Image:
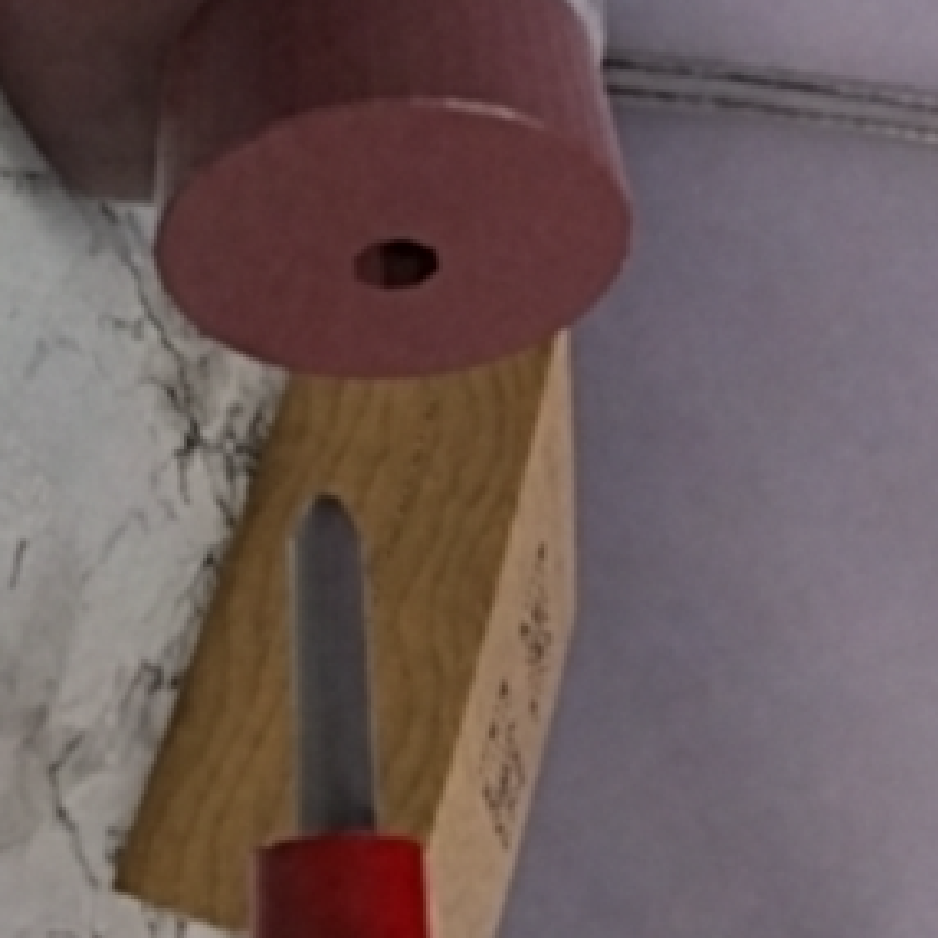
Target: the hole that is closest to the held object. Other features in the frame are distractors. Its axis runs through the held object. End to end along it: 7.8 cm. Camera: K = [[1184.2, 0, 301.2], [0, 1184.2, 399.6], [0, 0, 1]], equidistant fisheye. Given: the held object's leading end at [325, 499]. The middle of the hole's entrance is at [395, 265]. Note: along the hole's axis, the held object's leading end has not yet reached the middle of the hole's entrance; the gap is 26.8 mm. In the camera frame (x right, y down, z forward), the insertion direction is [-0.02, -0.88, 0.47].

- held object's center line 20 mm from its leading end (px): [332, 683]
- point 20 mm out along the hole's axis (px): [407, 426]
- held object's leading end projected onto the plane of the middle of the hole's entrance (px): [317, 279]
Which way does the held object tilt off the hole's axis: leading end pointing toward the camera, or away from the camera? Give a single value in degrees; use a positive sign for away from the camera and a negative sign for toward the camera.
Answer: 6
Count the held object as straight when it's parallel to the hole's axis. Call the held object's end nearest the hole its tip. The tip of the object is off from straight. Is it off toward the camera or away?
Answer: away
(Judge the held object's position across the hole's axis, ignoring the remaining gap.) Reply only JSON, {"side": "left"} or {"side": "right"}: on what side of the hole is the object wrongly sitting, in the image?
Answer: {"side": "left"}
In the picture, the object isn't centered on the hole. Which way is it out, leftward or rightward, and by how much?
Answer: Leftward, 8.8 mm
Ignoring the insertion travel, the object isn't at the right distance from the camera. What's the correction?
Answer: Bring it closer to the camera.
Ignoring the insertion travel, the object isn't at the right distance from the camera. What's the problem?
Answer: It's too far from the camera.
